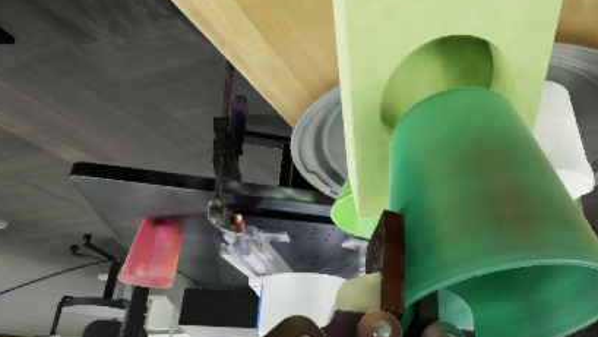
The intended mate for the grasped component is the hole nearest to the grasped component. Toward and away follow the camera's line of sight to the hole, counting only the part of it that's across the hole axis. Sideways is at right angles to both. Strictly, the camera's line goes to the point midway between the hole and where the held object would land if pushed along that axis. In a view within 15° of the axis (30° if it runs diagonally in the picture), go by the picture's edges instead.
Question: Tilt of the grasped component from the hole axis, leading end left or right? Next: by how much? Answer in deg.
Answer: right, 12 deg

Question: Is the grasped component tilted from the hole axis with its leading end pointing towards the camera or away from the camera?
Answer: towards

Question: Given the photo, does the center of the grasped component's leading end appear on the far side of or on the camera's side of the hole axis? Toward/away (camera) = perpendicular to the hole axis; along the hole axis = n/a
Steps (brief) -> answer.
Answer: Leading end at x=453, y=136, hole at x=448, y=106
Gap along the axis ≈ 12.6 mm
Pushed straight in, it lands at x=445, y=122
Its miss has a component of 11.3 px away from the camera
Scale that way ≈ 1.86 px/mm
Offset = 11.3 / 1.86 = 6.1 mm
Final answer: far side

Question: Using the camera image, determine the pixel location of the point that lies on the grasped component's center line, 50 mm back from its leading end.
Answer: x=480, y=233

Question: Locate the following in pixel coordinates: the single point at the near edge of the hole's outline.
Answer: x=413, y=50

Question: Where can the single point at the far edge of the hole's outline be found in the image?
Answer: x=477, y=152

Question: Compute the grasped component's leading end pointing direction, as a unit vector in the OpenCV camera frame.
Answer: [-0.11, -0.80, 0.59]

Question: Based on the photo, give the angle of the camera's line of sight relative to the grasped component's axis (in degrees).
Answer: 47 deg

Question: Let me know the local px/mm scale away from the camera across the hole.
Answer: 1.9

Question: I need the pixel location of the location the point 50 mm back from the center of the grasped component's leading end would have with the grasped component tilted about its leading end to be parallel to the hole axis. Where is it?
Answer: x=498, y=208
